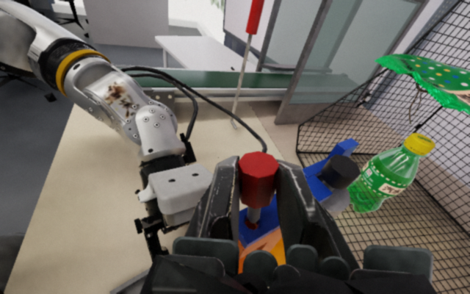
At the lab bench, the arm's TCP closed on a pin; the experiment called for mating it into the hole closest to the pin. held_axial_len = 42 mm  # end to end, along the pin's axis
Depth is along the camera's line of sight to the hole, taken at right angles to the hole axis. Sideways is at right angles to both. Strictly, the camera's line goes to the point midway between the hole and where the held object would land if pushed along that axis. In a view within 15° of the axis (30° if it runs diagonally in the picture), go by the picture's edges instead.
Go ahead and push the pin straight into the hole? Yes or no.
No. Tilt the pin's tail end 13 degrees right, pivoting on its leading end. Then guide it straight in.

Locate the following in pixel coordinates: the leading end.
[253, 220]

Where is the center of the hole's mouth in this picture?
[252, 221]

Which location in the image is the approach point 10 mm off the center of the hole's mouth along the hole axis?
[257, 212]

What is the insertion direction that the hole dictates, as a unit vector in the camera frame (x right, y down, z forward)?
[-0.19, 0.72, 0.67]

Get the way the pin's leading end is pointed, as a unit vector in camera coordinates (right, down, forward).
[-0.01, 0.81, 0.58]

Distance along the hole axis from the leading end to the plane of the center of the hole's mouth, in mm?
1.4 mm

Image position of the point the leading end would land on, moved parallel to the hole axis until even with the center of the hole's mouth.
[252, 221]
